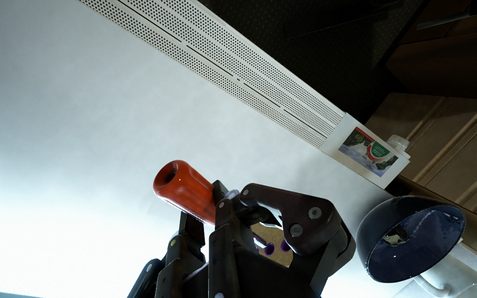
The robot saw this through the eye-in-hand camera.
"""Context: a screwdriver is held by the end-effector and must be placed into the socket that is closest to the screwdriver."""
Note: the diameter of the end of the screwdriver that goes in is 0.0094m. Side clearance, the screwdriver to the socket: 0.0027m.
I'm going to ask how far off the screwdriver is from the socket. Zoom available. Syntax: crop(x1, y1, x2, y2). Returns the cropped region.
crop(220, 198, 320, 298)
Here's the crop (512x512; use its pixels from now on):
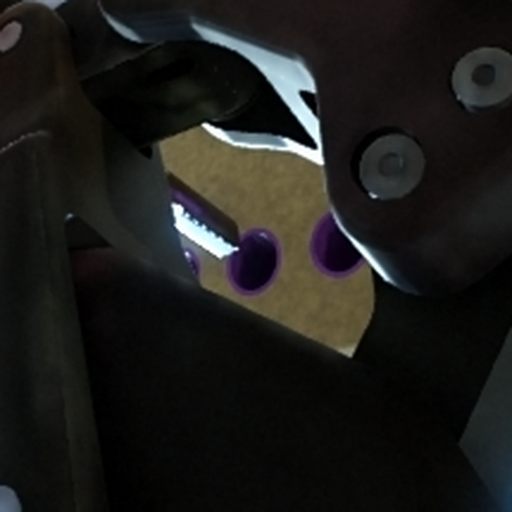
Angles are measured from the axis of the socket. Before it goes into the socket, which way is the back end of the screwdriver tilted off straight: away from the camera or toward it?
The back end is tilted 17.1° toward the camera.
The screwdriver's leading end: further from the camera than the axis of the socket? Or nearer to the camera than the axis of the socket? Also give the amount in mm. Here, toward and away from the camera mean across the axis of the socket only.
0.9 mm further
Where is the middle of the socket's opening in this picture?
x=253, y=261
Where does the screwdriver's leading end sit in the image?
x=238, y=247
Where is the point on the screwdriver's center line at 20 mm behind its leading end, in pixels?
x=209, y=226
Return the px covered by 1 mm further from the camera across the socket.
3.1
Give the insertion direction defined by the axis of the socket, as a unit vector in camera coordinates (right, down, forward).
[0.62, 0.68, 0.39]
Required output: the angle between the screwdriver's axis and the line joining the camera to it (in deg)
24.8
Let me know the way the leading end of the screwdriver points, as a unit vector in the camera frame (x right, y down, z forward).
[0.47, 0.61, 0.63]
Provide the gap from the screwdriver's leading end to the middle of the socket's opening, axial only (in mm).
6.5
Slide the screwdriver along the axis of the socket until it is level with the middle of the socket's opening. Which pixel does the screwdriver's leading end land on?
x=252, y=258
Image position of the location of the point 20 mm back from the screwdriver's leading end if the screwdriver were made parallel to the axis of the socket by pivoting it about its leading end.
x=195, y=211
